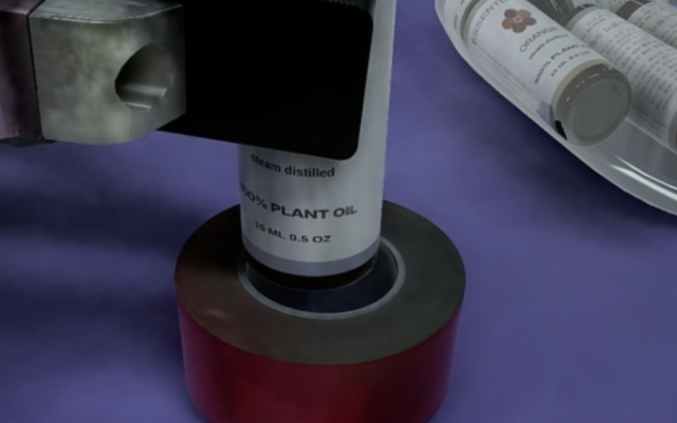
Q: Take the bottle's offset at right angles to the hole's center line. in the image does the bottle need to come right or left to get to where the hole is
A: right
